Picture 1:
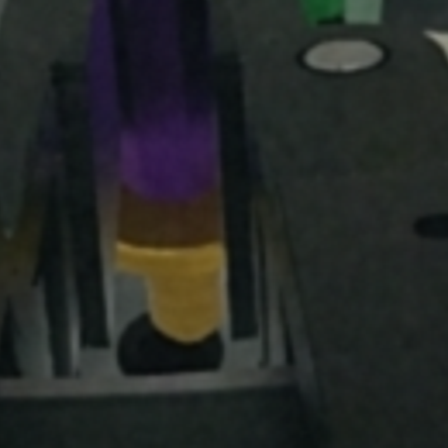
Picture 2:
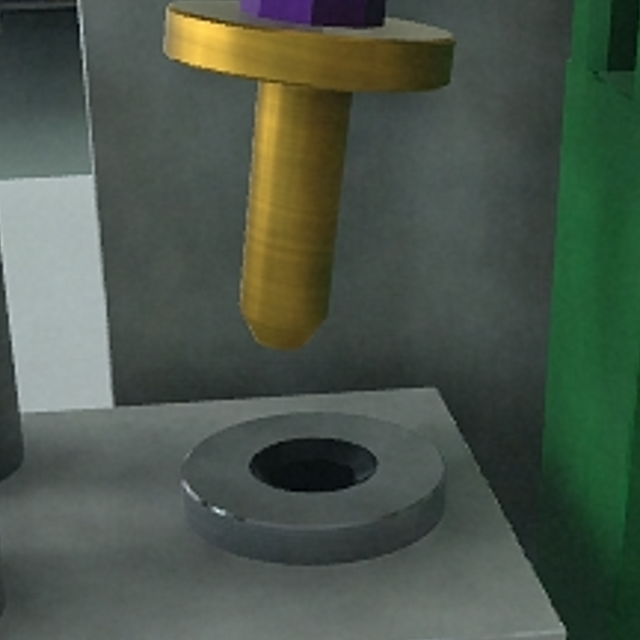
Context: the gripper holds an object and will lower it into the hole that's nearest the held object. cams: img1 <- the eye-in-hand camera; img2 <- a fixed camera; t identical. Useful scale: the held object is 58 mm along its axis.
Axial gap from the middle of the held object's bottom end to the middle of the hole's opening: 15 mm

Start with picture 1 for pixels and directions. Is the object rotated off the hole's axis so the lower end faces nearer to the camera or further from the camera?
Nearer

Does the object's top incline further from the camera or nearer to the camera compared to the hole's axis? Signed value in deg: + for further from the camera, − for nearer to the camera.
8
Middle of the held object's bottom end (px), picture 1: [189, 325]
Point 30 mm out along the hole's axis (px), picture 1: [152, 219]
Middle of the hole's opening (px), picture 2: [313, 464]
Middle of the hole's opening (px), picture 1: [170, 351]
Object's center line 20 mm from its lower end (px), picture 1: [178, 210]
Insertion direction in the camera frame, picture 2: [0.01, 0.89, 0.45]
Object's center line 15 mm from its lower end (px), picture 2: [296, 175]
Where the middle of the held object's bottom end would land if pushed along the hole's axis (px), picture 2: [284, 485]
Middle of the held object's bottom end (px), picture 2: [280, 341]

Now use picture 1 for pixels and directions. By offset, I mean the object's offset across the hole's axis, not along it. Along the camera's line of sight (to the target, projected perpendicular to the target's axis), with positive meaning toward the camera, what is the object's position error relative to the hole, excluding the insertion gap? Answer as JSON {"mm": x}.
{"mm": 5}

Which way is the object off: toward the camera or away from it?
Toward the camera, 5 mm.
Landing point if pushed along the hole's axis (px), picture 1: [195, 383]
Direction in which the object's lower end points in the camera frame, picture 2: [-0.11, 0.91, 0.39]

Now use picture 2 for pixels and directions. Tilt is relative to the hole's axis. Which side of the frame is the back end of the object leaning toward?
Right
